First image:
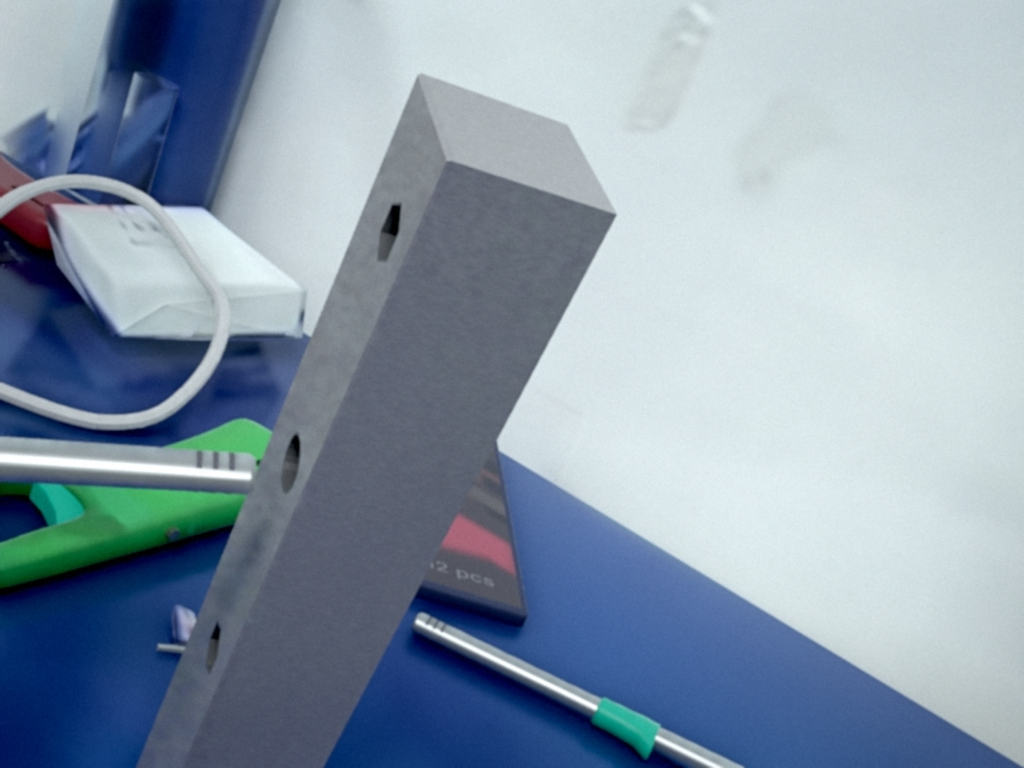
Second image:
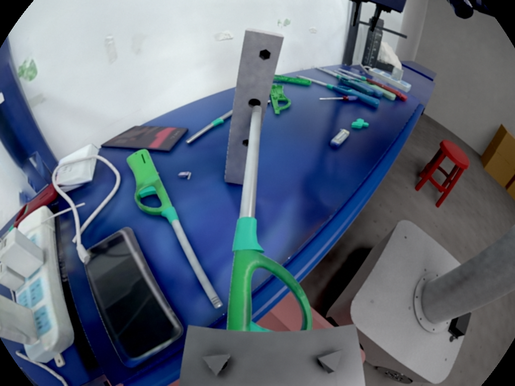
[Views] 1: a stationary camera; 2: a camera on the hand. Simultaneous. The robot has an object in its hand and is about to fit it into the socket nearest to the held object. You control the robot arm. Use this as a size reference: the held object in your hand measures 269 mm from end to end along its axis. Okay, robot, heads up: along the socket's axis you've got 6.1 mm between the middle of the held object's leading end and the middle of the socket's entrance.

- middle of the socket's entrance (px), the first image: (291, 463)
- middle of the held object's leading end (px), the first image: (254, 475)
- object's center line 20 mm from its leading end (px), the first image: (130, 470)
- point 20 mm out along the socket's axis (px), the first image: (175, 440)
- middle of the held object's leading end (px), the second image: (257, 108)
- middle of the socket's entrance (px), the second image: (254, 103)
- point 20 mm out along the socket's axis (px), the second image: (253, 112)
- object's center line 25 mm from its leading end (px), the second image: (256, 125)
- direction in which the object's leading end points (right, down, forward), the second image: [0.03, -0.86, 0.51]
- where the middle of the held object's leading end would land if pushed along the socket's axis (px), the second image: (257, 105)
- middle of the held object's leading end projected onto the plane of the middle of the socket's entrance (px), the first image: (289, 482)
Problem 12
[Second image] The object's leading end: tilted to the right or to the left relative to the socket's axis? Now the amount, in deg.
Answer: 2 degrees left
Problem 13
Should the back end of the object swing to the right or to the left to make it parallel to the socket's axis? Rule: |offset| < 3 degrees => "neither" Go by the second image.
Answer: neither
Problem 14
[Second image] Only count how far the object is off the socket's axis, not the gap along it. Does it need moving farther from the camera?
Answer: No.
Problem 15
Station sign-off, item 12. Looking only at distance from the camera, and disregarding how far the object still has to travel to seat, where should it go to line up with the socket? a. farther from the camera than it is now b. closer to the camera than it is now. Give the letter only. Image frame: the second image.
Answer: b
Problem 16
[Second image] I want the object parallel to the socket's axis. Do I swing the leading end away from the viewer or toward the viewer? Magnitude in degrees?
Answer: 9 degrees away
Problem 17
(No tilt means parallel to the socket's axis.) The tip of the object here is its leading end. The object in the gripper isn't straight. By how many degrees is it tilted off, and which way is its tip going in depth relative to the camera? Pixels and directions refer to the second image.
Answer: 9°, tip toward the camera
